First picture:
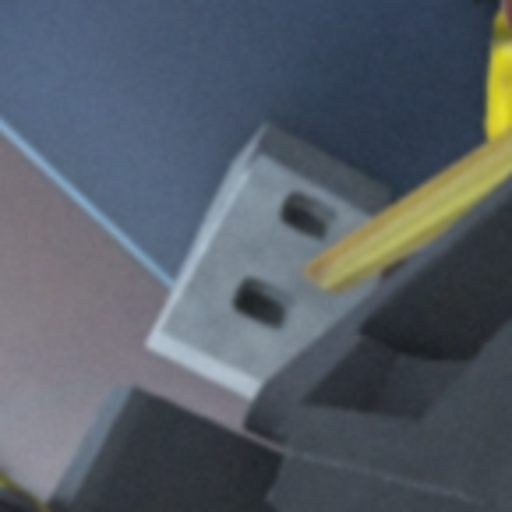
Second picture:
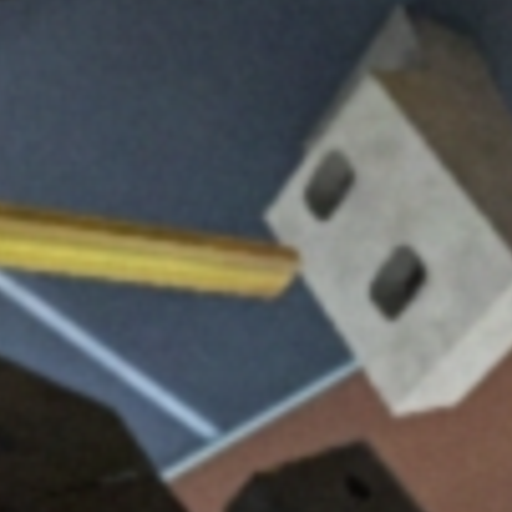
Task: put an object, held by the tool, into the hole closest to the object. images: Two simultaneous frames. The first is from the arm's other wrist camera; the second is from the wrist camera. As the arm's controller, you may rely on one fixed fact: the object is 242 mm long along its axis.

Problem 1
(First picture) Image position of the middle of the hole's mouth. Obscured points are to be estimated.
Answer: (265, 302)

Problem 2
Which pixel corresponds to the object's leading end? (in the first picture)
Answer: (324, 277)

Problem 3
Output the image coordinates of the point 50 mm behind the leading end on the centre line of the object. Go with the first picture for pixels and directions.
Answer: (443, 202)

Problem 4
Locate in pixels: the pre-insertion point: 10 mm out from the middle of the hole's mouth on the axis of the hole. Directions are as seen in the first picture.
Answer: (276, 293)

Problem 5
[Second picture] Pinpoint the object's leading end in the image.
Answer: (283, 272)

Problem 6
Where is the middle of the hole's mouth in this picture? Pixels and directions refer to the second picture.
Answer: (397, 282)

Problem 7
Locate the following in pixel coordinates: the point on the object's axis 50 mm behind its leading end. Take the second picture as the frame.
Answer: (47, 242)

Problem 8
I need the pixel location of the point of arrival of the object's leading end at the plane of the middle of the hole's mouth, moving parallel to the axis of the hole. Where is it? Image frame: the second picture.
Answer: (408, 263)

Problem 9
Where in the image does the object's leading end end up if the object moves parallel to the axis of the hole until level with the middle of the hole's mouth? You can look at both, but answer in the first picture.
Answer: (283, 309)

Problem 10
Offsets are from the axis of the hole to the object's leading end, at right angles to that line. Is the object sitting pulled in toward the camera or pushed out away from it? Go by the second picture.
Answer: Pulled in toward the camera, 3.4 mm.

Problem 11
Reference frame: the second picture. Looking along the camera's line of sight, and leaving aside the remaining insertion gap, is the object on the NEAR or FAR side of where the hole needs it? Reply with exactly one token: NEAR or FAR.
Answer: NEAR

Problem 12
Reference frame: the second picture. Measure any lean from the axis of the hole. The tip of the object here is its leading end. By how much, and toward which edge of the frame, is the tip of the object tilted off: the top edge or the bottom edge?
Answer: 9° toward the bottom edge

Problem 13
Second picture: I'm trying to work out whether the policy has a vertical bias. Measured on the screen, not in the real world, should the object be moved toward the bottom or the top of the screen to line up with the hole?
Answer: Bottom

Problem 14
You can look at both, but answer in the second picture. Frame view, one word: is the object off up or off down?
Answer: up

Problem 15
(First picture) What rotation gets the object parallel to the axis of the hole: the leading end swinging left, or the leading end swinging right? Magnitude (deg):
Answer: Right, 8°

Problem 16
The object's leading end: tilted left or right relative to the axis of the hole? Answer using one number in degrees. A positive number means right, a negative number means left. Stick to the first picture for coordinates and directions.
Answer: -8

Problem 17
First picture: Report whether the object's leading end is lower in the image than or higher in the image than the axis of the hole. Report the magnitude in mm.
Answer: Lower, 1.1 mm
